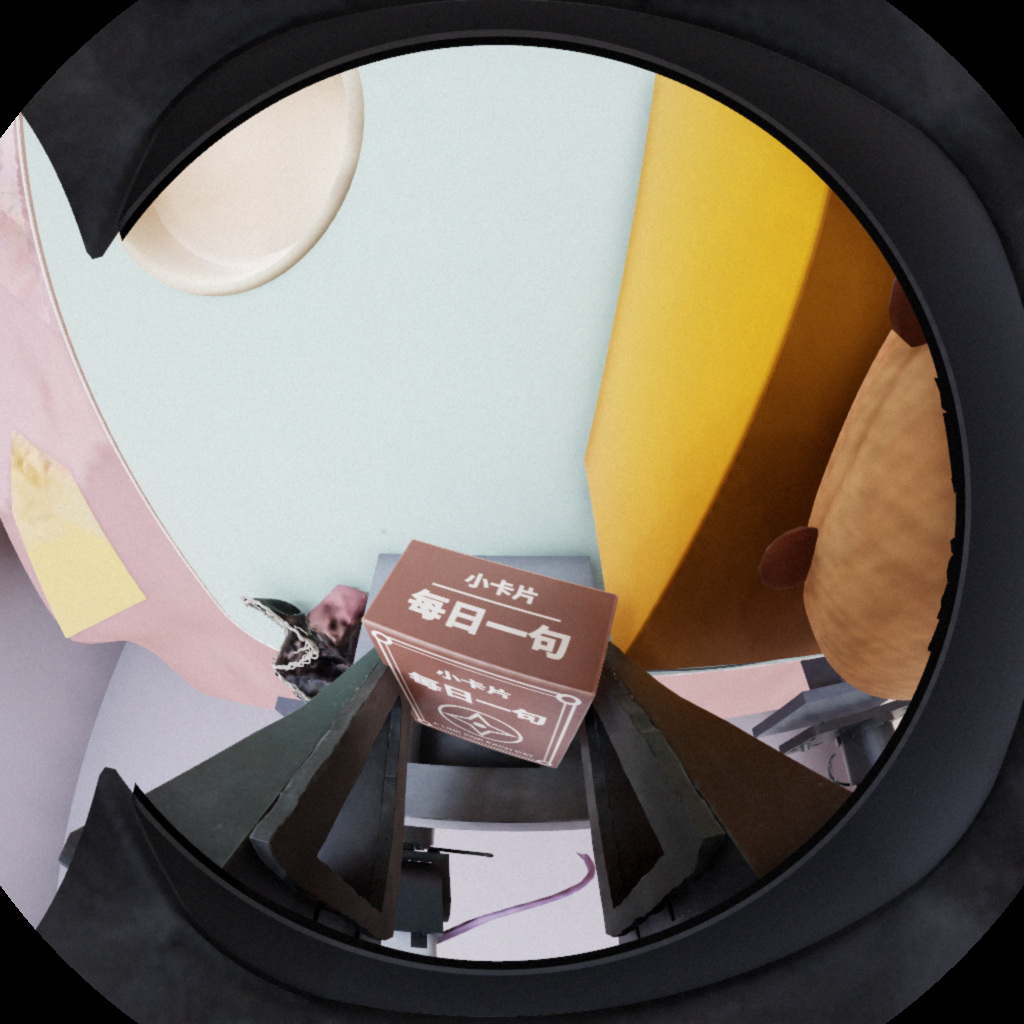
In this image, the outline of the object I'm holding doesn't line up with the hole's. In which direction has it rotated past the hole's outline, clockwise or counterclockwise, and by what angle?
Clockwise, 18°.

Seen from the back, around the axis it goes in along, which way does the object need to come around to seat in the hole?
Counterclockwise

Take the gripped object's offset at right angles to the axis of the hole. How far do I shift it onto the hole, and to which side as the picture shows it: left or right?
7.3 mm to the left

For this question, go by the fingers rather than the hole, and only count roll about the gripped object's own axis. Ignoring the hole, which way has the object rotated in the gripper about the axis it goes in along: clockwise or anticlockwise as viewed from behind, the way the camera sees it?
clockwise

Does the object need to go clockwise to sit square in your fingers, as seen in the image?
No

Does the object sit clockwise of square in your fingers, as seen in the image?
Yes
